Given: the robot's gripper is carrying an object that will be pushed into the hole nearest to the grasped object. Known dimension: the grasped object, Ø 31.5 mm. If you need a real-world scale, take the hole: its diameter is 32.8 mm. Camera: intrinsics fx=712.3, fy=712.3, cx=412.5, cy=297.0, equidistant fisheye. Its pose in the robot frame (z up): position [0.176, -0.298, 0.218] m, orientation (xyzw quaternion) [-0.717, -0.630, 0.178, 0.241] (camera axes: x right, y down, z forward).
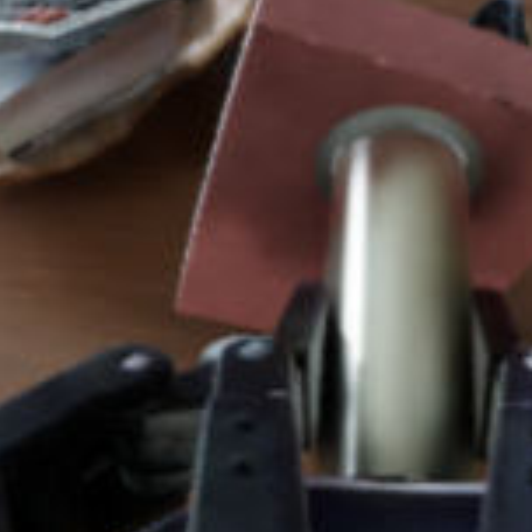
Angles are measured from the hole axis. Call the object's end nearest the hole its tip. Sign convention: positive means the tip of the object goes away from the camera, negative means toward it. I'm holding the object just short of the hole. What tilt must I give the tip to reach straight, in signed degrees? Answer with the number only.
4
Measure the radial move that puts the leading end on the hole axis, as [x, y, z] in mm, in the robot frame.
[0.0, -0.2, -0.2]
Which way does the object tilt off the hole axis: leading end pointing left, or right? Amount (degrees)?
Right, 1 degree
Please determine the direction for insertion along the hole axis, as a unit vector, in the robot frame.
[-0.99, 0.13, 0.00]
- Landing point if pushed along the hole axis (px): x=400, y=170
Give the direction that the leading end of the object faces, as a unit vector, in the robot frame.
[-0.99, 0.14, 0.07]
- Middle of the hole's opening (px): x=399, y=171
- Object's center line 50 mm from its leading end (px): x=398, y=366
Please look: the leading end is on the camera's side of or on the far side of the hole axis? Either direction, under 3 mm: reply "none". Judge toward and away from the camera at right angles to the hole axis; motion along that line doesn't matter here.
none
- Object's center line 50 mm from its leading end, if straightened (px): x=400, y=358
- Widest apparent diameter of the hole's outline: 136 px
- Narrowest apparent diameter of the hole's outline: 95 px
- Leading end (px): x=400, y=175
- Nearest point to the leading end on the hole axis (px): x=399, y=176
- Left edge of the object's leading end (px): x=334, y=175
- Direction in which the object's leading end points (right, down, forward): [0.00, -0.86, 0.51]
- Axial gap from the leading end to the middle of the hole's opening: 1.8 mm
